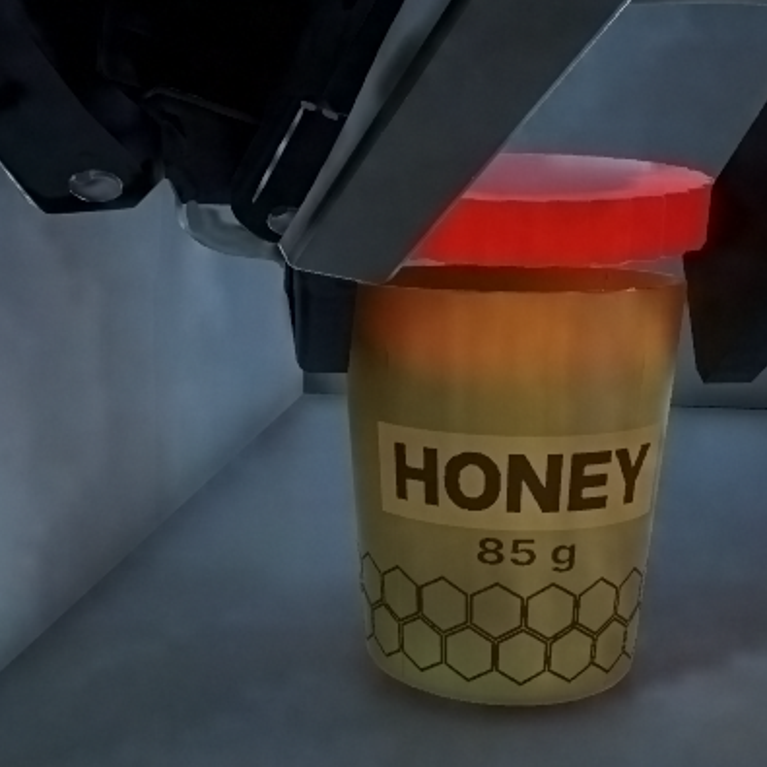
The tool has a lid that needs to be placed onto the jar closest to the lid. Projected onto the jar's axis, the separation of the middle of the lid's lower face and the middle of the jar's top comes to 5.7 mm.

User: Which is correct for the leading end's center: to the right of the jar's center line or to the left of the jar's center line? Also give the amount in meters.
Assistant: 0.0003 m right
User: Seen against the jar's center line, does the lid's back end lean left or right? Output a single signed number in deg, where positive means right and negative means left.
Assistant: +1
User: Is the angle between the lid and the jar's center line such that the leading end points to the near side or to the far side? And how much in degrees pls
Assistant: 7° to the far side
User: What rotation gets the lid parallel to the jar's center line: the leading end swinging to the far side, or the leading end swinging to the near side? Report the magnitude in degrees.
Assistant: 7° to the near side
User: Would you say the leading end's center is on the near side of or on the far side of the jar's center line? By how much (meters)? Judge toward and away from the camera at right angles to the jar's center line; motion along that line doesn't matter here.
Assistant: Hard to tell from this view: somewhere between 0.0010 m to the far side and 0.0140 m to the far side. A closer look or another angle would help.
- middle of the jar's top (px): (508, 276)
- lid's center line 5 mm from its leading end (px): (514, 194)
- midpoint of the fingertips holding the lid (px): (509, 315)
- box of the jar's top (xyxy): [339, 263, 688, 292]
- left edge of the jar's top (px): (338, 274)
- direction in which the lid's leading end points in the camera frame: [0.01, 0.95, 0.30]
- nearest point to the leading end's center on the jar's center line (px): (509, 232)
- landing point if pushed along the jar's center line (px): (510, 274)
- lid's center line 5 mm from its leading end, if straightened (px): (513, 194)
